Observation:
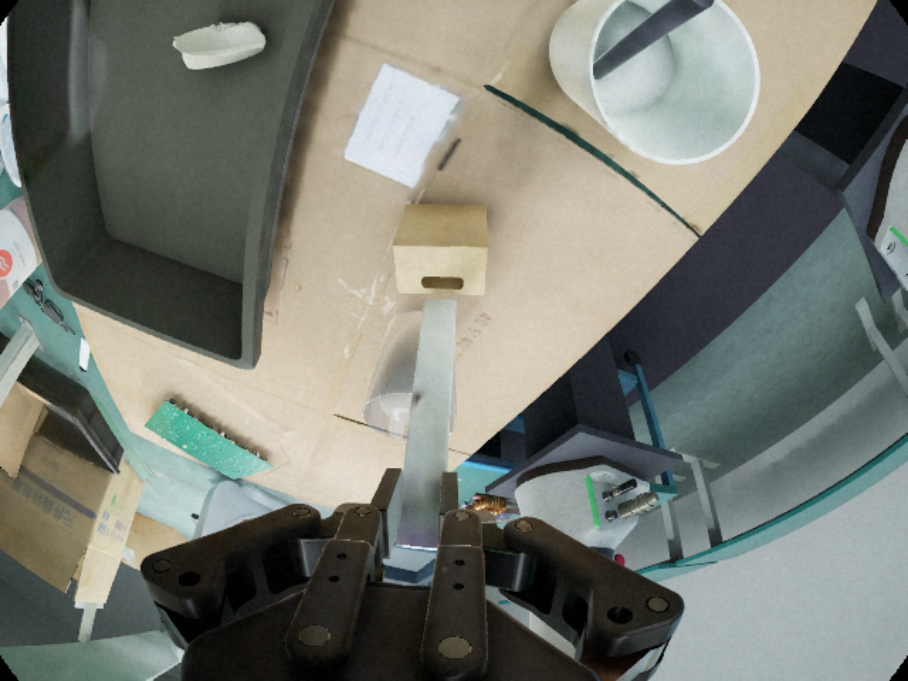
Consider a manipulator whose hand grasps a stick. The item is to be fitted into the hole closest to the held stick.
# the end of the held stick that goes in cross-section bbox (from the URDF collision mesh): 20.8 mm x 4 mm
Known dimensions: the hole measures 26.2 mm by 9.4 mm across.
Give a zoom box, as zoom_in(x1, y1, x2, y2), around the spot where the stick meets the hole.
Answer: zoom_in(380, 260, 530, 410)
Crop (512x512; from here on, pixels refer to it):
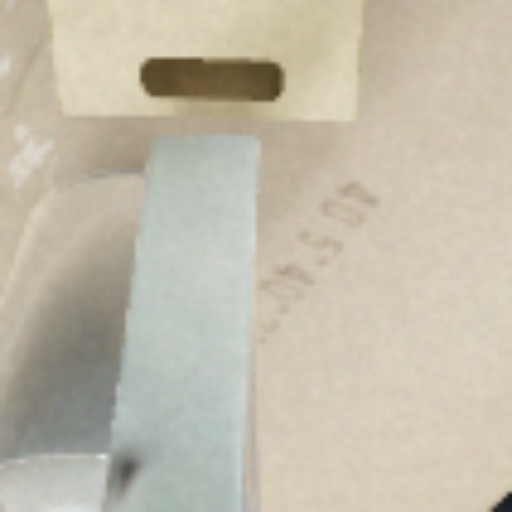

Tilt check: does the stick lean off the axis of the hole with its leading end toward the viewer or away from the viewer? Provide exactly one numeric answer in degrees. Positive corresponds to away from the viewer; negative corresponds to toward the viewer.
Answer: -1

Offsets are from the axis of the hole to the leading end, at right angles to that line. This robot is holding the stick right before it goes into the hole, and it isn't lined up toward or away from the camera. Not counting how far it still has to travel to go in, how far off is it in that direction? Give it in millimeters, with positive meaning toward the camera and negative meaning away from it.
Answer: -13.7 mm

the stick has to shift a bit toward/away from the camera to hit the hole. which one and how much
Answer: toward, 13.7 mm

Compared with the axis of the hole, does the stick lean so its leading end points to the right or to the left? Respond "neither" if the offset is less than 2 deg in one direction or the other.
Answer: neither

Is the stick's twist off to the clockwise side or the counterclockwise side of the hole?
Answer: counterclockwise
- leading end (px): x=204, y=141
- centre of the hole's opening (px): x=211, y=79
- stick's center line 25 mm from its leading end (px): x=194, y=237
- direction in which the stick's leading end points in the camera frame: [0.05, -0.74, 0.68]
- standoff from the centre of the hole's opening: 1.5 mm
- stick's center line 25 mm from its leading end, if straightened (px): x=194, y=235
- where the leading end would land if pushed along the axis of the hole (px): x=205, y=136
